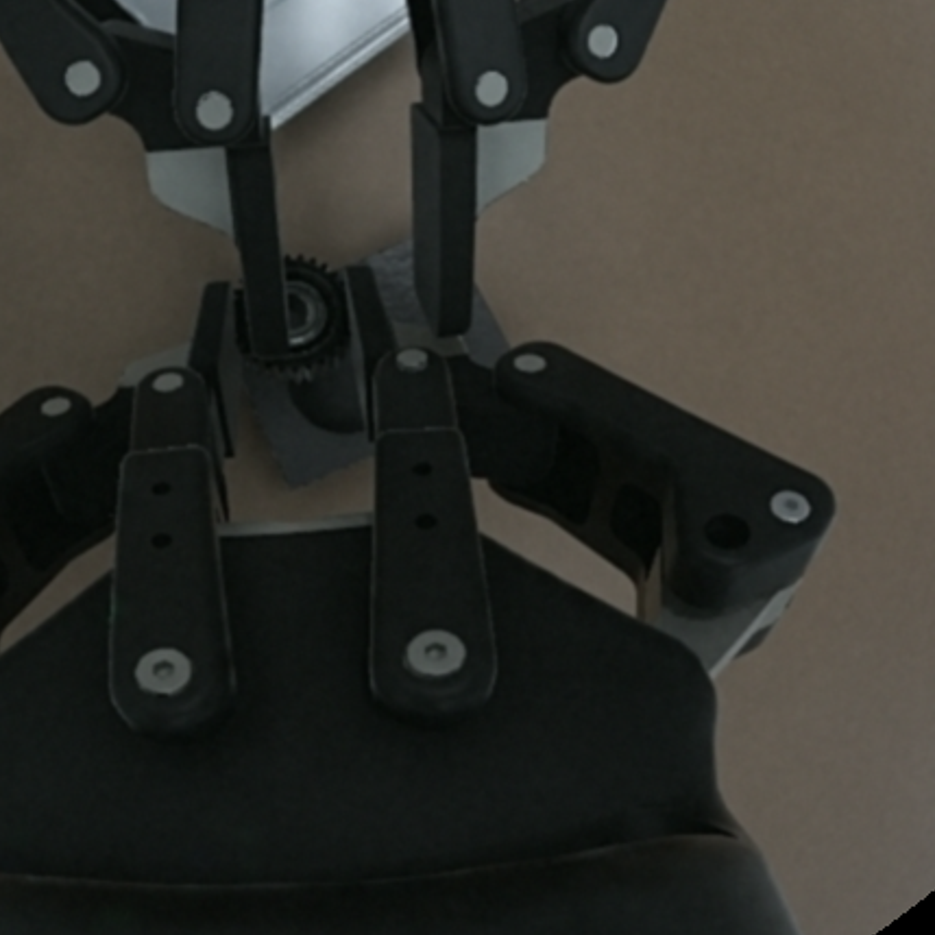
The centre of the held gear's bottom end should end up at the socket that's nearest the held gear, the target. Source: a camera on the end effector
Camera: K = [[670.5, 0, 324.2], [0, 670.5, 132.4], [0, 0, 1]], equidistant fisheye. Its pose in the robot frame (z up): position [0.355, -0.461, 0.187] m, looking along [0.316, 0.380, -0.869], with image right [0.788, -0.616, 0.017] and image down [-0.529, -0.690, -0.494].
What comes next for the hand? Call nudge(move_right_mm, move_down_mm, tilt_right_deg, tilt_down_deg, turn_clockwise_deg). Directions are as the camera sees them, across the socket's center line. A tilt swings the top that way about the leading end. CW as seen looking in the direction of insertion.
nudge(12.8, 9.4, 2, 5, 0)

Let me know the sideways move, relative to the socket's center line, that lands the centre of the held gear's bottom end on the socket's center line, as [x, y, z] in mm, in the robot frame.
[4.3, -15.3, 0.0]

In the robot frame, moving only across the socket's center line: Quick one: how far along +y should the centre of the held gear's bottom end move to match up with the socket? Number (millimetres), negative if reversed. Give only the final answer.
-15

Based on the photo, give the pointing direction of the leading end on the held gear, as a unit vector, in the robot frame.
[-0.03, -0.08, -1.00]

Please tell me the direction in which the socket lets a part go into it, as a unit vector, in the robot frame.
[0.00, 0.00, -1.00]

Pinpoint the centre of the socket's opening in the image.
[345, 375]

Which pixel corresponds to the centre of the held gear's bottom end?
[294, 327]

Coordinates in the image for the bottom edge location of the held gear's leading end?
[293, 385]

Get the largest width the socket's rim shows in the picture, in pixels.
118

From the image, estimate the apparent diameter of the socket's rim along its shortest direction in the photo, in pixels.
113

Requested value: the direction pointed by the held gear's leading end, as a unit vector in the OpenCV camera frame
[0.02, 0.56, 0.83]

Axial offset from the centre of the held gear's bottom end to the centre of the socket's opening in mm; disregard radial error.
Can't tell exactly when looking along the axis: probably 5 to 23 mm. A side view would settle it.

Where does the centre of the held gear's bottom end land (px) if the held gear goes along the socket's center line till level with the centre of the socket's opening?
[295, 339]
